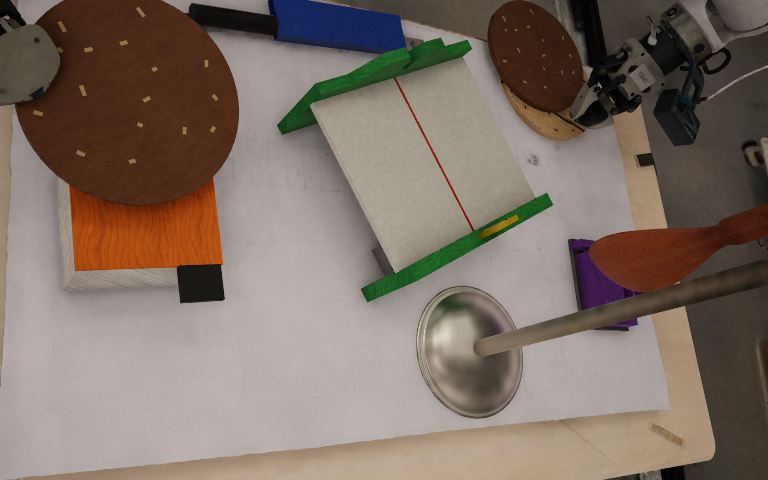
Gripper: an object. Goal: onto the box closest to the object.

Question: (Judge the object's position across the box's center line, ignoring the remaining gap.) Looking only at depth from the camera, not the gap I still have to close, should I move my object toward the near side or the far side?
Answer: Toward the near side.

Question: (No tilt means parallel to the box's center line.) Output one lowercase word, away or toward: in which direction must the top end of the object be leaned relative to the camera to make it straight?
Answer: away

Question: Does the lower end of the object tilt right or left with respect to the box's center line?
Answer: left

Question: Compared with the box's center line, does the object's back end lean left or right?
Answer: right

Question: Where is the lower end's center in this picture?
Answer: (133, 99)

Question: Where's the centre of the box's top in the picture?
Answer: (142, 145)

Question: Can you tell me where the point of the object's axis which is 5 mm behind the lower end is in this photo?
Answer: (135, 98)

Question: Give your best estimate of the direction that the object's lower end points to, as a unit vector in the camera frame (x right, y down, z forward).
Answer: [-0.56, 0.09, 0.83]

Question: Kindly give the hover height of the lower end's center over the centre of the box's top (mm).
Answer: 37 mm

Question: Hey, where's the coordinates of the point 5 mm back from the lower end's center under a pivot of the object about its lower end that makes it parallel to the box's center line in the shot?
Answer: (134, 97)

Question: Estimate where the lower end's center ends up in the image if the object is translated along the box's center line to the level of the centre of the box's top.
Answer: (123, 119)
